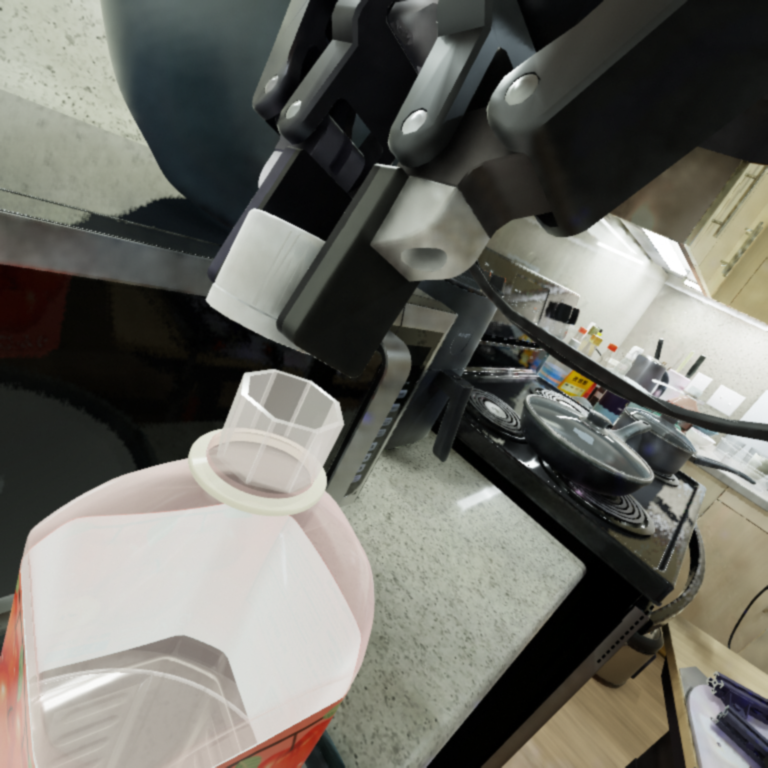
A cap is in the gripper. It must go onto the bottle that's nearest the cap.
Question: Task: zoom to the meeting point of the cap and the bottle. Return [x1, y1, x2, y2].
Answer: [120, 150, 410, 440]
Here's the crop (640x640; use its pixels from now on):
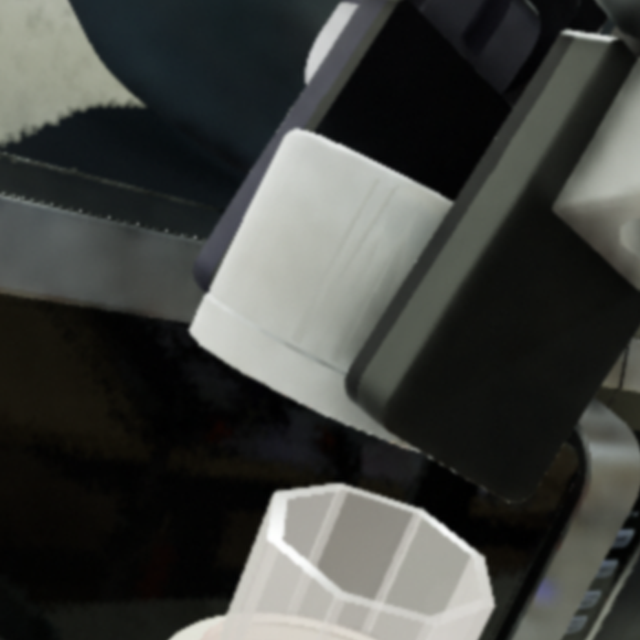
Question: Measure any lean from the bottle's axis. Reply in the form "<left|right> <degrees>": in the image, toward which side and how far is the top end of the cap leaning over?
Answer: right 2
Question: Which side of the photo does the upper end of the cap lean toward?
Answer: The right.
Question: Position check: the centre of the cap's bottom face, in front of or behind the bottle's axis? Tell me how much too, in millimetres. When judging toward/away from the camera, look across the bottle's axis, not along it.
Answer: behind, 8.3 mm
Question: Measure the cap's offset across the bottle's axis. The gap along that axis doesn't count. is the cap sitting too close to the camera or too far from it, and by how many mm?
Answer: too far from the camera, 8.3 mm
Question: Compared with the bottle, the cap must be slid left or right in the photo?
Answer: Right
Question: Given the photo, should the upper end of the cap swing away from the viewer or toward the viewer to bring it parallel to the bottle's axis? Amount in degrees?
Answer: toward, 12 deg
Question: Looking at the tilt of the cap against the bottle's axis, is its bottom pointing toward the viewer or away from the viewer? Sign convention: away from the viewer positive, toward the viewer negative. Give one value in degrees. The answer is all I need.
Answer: -12
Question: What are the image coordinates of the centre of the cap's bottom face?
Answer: x=338, y=403
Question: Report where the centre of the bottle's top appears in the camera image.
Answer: x=385, y=548
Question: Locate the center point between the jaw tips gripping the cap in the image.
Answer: x=343, y=389
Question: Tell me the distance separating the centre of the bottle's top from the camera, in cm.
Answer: 10.6 cm
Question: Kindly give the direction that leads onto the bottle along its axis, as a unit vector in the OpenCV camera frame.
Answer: [-0.44, 0.83, 0.36]
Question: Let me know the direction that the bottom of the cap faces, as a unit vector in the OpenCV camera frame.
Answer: [-0.46, 0.88, 0.16]
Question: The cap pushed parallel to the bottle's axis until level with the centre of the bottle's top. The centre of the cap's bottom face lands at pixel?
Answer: x=308, y=480
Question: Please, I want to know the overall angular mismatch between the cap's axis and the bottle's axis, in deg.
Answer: 12 deg
